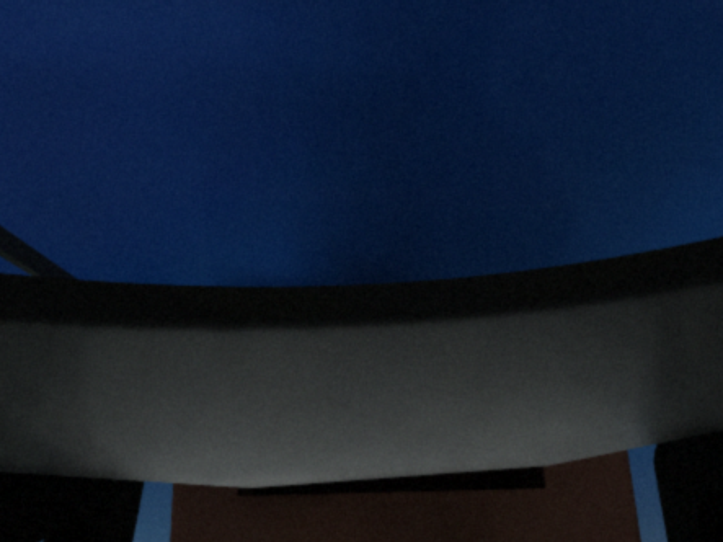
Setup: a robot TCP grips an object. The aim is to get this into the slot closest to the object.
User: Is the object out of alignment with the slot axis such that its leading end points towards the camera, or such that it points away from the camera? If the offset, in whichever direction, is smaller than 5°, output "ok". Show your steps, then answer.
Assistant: Leading end at (398, 431)
50 mm back along its center line: (400, 400)
If it were straight, that would be at (425, 326)
The difference has a component of 72.9 px towards the camera
At about 5.65 px/mm, that's 72.9 / 5.65 = 12.9 mm
Its rear end leans asin(12.9 / 50) = 15° that way, so its leading end points away from the camera
Final answer: Away

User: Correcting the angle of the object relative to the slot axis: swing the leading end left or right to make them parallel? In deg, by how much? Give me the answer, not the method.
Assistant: Left, 1°

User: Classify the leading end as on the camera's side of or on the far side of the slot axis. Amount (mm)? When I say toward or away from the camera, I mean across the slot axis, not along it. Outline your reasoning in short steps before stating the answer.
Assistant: Leading end at (398, 431), slot at (394, 440)
Gap along the axis ≈ 11.4 mm
Pushed straight in, it lands at (393, 447)
Its miss has a component of 6.8 px towards the camera
Scale that way ≈ 3.77 px/mm
Offset = 6.8 / 3.77 = 1.8 mm
Final answer: Camera's side, 1.8 mm

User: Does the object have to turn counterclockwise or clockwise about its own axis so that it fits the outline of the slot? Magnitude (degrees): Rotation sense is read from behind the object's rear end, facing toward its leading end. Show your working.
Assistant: Across its leading end, its midline runs from (245, 442) to (545, 421)
Matched to the slot, that would run from (245, 436) to (545, 427)
So it's rolled about 2° counterclockwise
Final answer: Clockwise, 2°

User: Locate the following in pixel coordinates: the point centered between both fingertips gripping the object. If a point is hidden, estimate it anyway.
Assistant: (405, 425)

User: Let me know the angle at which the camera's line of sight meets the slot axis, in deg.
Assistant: 20°
